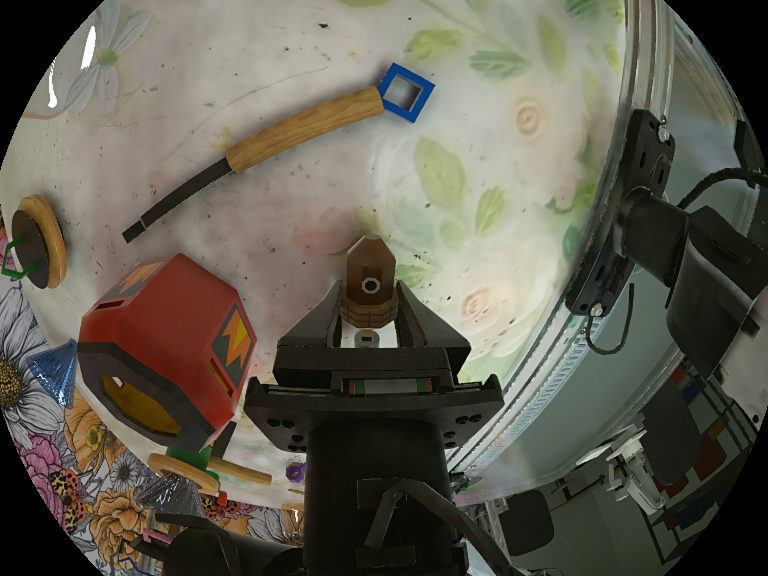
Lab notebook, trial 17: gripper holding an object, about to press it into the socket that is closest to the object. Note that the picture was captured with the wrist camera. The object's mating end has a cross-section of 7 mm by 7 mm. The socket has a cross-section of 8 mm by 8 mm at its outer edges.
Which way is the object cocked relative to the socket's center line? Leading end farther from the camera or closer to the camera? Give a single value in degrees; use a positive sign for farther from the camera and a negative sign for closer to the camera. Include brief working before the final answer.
If it were straight, the object would be seen about 49° from end-on
It's seen about 51° from end-on
Its back end leans 51 - 49 = 2° farther from the camera, so its leading end points closer to the camera
Final answer: -2

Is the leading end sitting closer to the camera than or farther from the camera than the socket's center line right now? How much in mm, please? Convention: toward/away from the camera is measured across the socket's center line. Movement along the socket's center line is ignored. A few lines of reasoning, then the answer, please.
Leading end at (367, 333), socket at (367, 337)
Gap along the axis ≈ 8.8 mm
Pushed straight in, it lands at (366, 342)
Its miss has a component of 5.2 px closer to the camera
Scale that way ≈ 0.94 px/mm
Offset = 5.2 / 0.94 = 5.5 mm
Final answer: 5.5 mm closer

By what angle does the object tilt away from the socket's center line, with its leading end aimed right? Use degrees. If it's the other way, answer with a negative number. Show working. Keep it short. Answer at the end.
Leading end at (367, 333)
50 mm back along its center line: (370, 268)
If it were straight, that would be at (369, 269)
The difference has a component of 0.9 px right
At about 1.68 px/mm, that's 0.9 / 1.68 = 0.5 mm
Its back end leans asin(0.5 / 50) = 1° that way, so its leading end points left
Final answer: -1

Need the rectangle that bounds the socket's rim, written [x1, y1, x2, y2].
[361, 334, 372, 341]

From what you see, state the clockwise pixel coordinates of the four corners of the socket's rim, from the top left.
(361, 334), (372, 334), (372, 341), (361, 341)

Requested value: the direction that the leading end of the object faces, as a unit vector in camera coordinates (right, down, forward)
[-0.07, 0.87, 0.49]

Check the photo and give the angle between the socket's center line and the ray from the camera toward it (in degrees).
48

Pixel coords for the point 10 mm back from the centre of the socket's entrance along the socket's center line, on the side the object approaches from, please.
(367, 327)

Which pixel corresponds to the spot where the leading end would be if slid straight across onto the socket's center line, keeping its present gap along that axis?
(367, 328)
